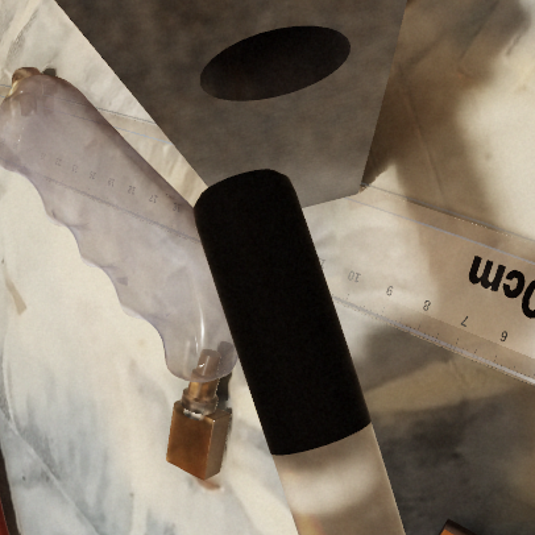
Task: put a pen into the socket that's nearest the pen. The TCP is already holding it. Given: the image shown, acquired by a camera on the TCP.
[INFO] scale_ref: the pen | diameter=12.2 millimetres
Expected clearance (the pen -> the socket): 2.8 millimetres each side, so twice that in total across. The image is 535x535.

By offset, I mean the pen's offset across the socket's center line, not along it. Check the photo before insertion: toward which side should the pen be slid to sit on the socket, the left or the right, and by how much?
The right, 8 mm

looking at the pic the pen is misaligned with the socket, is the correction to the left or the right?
to the right

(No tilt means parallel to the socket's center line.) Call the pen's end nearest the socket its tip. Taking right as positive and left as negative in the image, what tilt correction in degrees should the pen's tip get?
5°

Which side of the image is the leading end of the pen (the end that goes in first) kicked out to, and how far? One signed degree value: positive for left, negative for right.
5°

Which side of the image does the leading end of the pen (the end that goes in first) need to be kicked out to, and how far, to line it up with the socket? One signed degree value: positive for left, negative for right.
-5°

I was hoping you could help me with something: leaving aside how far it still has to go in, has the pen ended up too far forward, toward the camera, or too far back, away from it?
back

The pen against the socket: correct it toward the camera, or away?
toward the camera

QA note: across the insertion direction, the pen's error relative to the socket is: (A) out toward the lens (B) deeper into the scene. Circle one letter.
B
